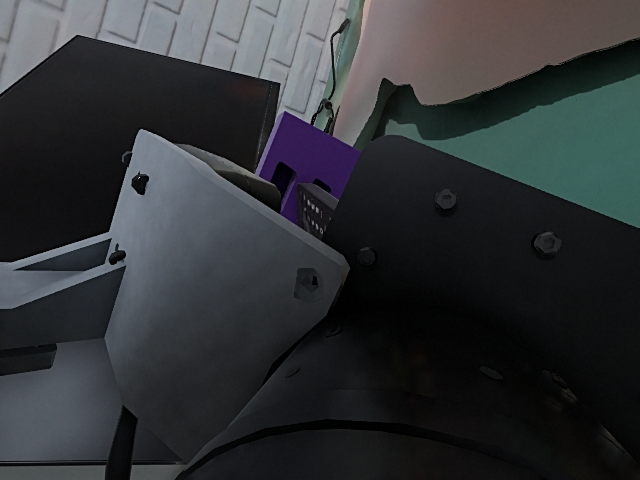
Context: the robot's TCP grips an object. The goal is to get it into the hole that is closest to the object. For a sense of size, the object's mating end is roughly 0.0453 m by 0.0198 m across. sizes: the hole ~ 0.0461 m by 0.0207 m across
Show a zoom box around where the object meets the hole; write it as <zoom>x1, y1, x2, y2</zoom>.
<zoom>240, 150, 340, 250</zoom>
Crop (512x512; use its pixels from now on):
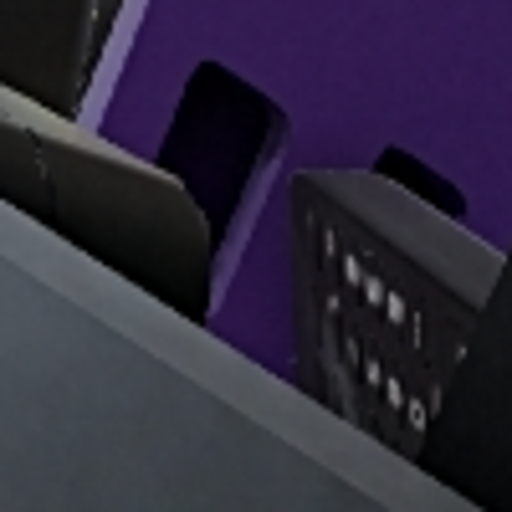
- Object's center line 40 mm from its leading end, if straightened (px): (392, 326)
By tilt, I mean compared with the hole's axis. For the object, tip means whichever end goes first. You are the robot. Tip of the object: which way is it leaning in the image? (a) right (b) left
b
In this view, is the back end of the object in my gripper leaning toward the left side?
No
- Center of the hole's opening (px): (382, 278)
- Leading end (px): (335, 279)
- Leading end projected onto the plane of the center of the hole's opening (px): (328, 274)
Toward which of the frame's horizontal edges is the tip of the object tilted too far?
Toward the top edge
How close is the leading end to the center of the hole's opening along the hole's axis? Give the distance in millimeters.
Can't tell exactly from this far: about 0 to 23 mm. A closer look would settle it.
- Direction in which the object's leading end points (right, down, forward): [-0.40, -0.42, 0.82]
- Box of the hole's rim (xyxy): [292, 150, 466, 390]
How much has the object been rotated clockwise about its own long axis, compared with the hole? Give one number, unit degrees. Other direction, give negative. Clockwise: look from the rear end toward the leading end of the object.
-28
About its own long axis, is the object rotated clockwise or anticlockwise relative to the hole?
Anticlockwise
